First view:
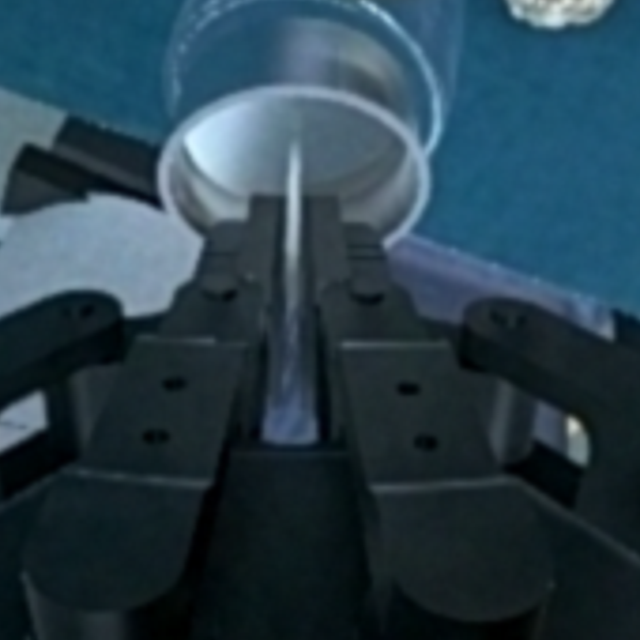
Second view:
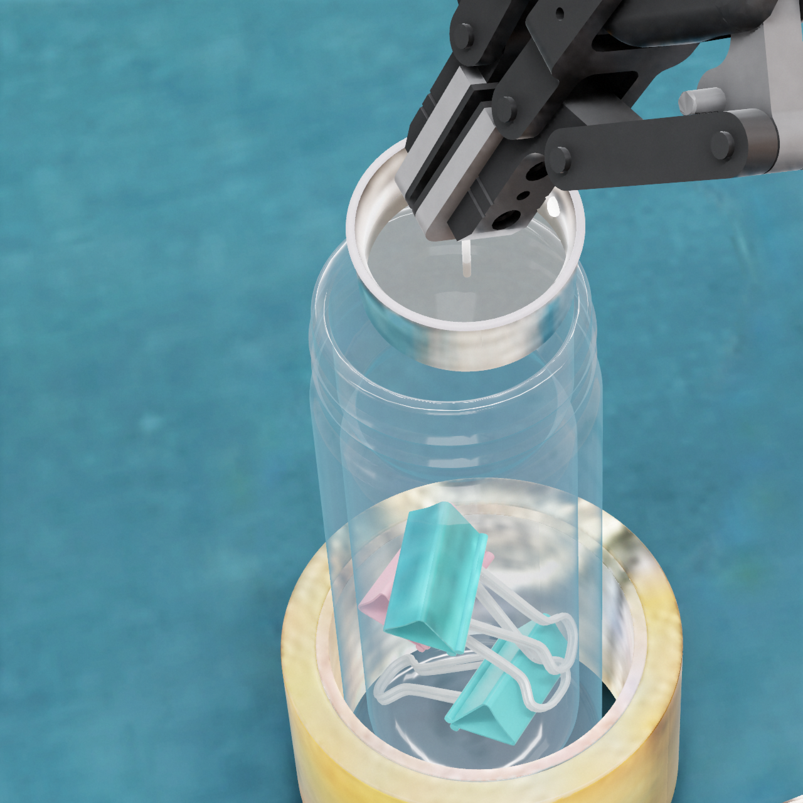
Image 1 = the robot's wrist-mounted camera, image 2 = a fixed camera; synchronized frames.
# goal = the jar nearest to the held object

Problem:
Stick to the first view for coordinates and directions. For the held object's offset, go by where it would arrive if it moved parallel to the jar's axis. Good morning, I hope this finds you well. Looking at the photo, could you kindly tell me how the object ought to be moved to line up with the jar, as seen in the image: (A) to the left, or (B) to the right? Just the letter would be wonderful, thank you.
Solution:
B
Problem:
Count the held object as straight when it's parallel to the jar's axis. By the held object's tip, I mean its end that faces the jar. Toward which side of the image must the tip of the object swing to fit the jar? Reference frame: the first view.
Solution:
Right
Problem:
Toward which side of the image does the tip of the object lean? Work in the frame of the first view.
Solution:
Left
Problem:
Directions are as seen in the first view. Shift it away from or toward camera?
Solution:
Away
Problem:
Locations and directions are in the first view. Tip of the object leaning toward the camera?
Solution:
Yes
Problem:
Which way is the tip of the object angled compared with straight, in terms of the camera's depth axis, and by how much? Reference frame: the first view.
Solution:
Toward the camera, 1.8°
